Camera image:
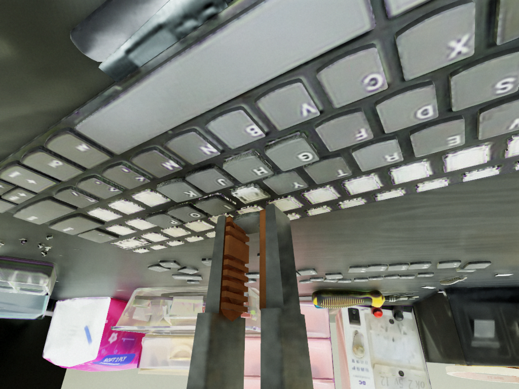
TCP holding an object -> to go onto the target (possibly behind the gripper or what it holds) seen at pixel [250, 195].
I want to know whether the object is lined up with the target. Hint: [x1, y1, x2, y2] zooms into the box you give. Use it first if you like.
[200, 160, 300, 260]
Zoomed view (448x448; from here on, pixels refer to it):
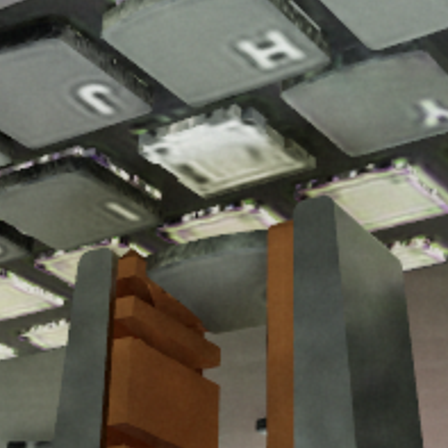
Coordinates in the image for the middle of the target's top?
[223, 158]
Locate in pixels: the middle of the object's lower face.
[243, 273]
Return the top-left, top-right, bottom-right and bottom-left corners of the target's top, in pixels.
[129, 147], [244, 111], [315, 169], [205, 199]
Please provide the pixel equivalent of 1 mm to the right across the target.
9.8
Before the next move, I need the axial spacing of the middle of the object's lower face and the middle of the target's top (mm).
12.8 mm
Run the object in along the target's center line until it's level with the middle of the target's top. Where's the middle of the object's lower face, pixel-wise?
[247, 157]
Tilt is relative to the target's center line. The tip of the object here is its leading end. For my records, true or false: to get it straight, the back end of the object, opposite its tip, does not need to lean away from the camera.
False
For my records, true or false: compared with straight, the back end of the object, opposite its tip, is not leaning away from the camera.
True
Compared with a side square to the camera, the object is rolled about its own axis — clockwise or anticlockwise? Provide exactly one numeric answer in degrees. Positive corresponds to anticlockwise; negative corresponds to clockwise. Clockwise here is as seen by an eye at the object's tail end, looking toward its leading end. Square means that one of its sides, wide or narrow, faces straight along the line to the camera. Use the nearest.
30
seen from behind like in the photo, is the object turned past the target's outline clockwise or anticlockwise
clockwise
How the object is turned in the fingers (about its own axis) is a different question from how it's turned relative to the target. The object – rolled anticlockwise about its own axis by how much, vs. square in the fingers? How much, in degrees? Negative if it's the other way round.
-1
